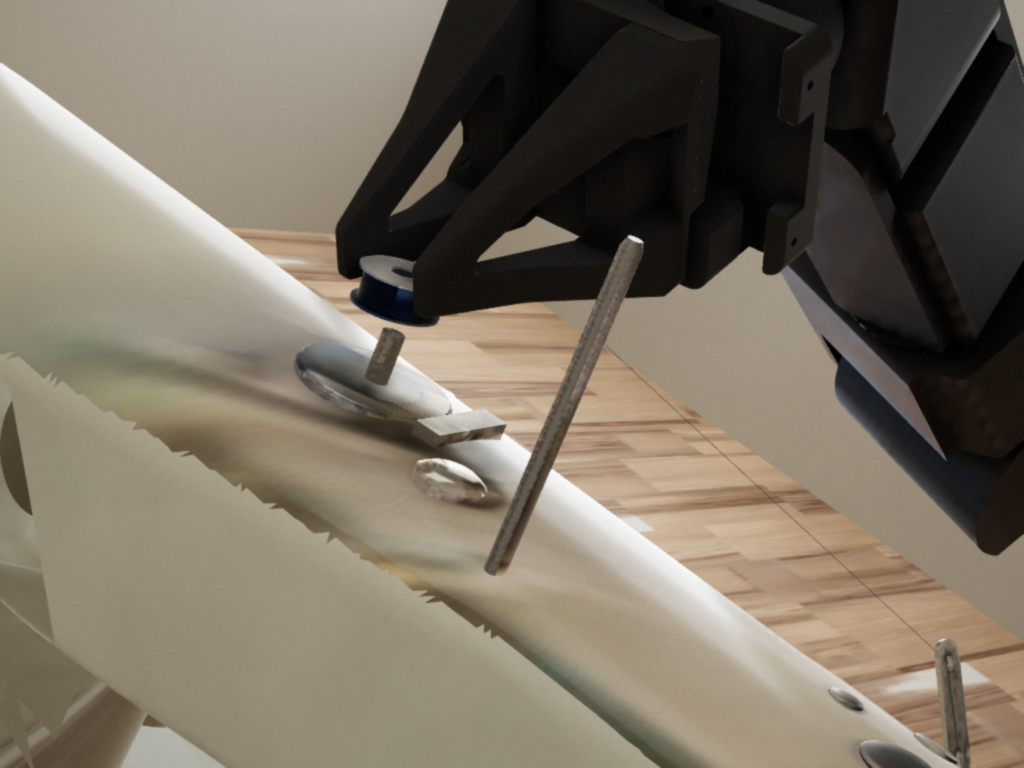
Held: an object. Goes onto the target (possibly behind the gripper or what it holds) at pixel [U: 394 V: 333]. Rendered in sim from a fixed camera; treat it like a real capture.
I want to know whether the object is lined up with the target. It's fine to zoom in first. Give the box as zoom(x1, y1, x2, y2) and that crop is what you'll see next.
zoom(350, 230, 490, 370)
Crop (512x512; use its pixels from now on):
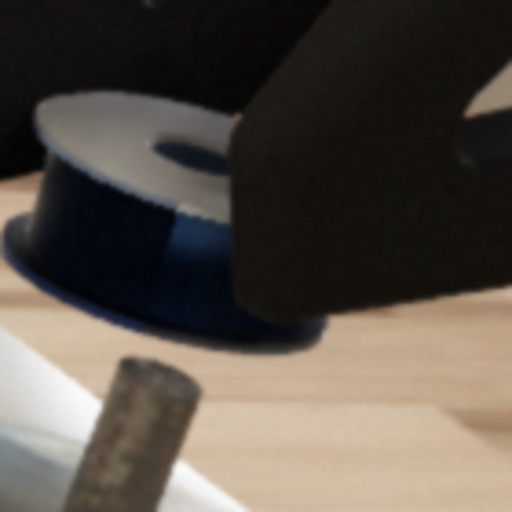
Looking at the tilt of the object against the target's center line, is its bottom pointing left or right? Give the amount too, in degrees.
right, 5 degrees
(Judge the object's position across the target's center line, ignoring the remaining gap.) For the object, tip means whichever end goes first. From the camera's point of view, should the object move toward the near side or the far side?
Toward the near side.
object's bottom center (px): (162, 286)
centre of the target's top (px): (161, 377)
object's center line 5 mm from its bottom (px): (184, 212)
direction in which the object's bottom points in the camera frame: [-0.29, 0.91, 0.31]
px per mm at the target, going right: 16.2
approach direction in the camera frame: [-0.36, 0.87, 0.33]
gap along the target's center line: 5 mm
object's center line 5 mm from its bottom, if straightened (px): (190, 214)
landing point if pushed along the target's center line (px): (134, 357)
